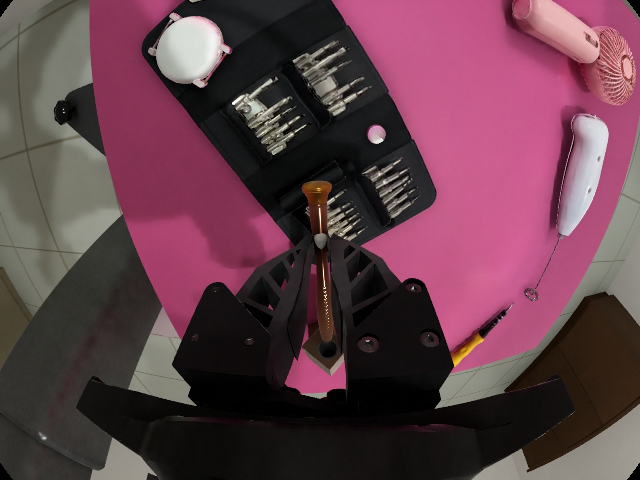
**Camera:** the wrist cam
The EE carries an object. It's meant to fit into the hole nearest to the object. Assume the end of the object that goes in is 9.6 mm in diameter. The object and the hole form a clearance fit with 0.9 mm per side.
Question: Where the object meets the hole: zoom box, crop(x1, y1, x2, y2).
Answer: crop(280, 270, 380, 370)
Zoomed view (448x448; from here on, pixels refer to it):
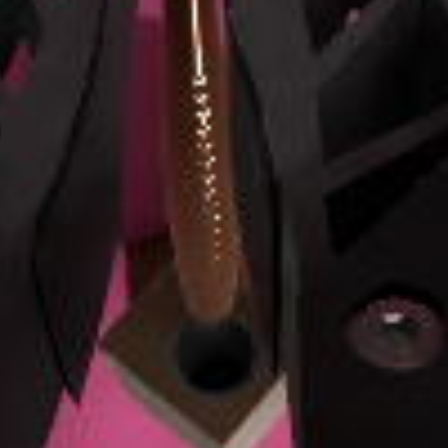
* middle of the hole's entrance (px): (214,354)
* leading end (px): (210,310)
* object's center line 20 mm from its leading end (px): (202,200)
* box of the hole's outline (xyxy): [175, 316, 254, 392]
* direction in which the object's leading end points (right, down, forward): [0.07, 0.92, 0.39]
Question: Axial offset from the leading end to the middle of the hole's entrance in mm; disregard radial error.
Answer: Unclear when looking along the axis: about 0 to 14 mm. A look from the side would settle it.
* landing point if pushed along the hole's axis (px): (212,323)
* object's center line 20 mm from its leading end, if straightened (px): (206,276)
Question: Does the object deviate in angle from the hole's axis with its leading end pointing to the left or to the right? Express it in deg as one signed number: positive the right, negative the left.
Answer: 1
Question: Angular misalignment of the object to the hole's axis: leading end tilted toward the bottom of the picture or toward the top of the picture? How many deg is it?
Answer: 34° down
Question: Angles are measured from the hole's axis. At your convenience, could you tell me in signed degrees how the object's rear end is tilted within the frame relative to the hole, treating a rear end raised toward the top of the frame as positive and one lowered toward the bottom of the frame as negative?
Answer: +34°
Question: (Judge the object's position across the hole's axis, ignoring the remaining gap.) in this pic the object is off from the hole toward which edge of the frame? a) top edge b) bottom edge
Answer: a
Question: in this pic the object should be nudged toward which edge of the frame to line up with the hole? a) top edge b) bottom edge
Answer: b
